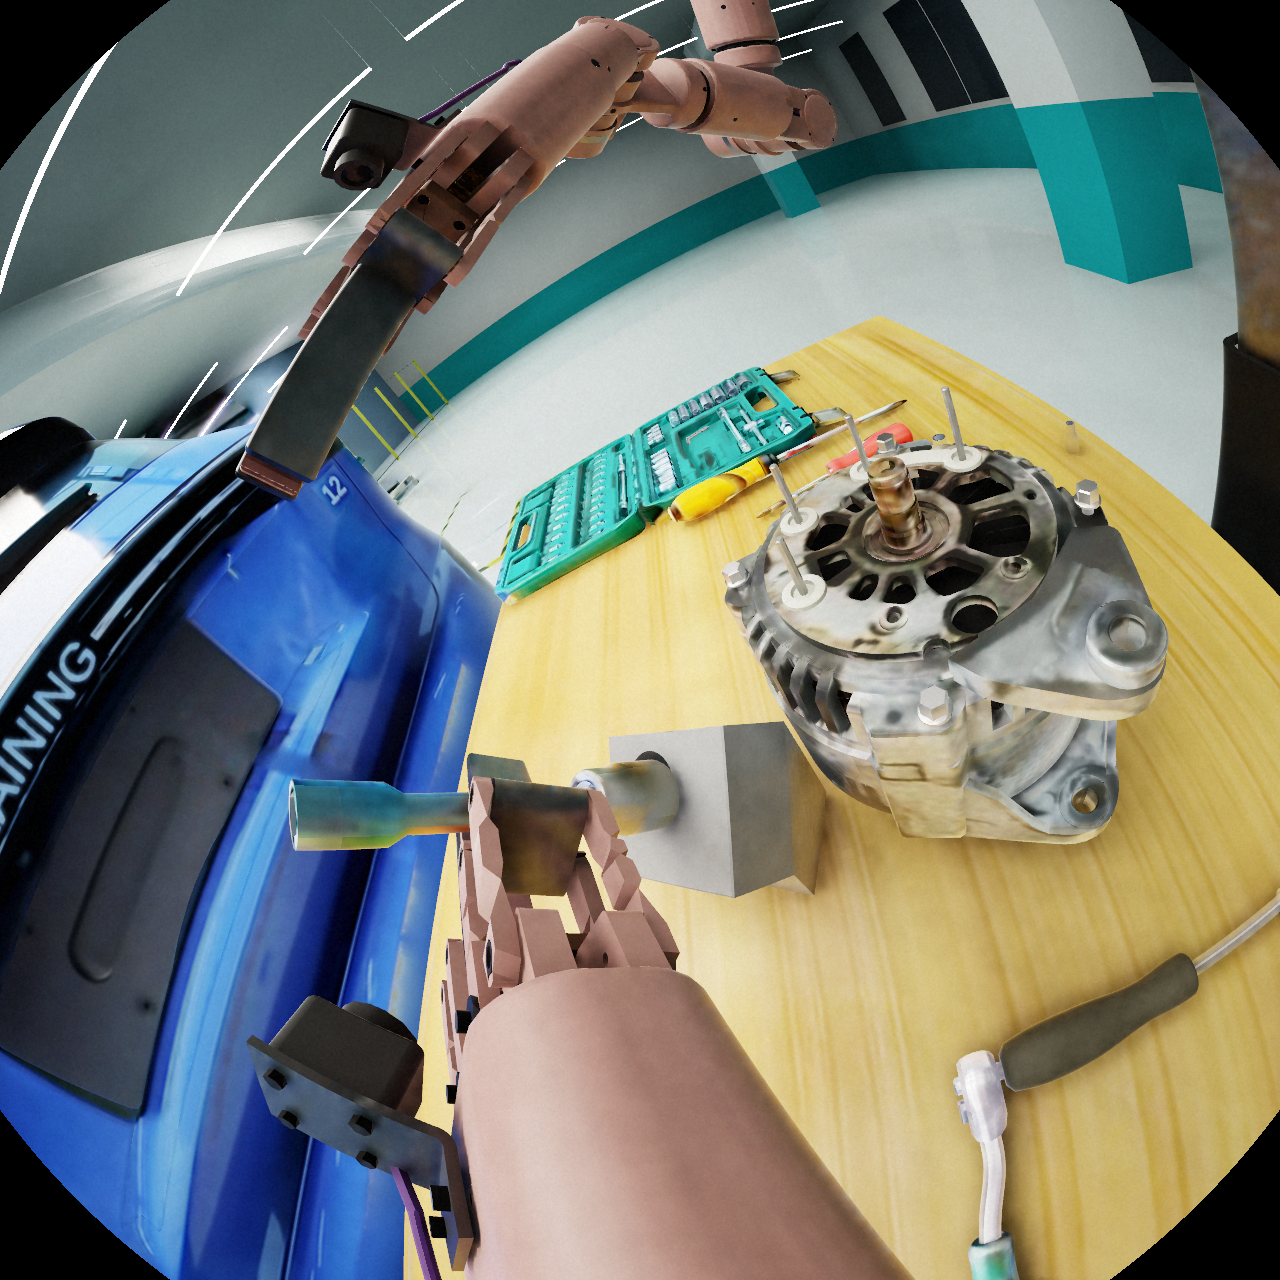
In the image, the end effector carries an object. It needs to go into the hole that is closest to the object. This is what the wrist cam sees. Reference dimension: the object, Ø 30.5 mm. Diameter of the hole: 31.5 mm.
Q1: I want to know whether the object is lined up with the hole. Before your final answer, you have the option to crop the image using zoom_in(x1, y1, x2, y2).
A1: zoom_in(370, 570, 820, 1020)
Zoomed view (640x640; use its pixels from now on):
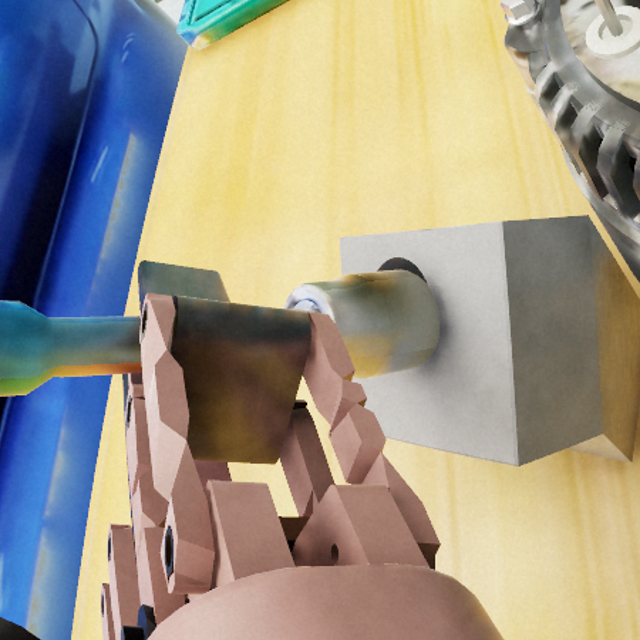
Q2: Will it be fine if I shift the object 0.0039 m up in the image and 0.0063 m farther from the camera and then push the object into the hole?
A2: Not yet. Tilt the object's tail end 4 degrees farther from the camera, pivoting on its leading end. Then make that move, and guide it straight in.
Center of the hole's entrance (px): (400, 307)
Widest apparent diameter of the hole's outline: 100 px
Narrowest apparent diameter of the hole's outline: 62 px
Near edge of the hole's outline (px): (432, 302)
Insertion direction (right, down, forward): [0.79, 0.06, 0.60]
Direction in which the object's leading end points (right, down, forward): [0.75, 0.08, 0.65]
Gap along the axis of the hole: 0.0037 m
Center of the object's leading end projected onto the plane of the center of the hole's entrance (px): (414, 317)
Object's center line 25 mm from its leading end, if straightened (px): (336, 328)
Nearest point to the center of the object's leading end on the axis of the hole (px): (390, 308)
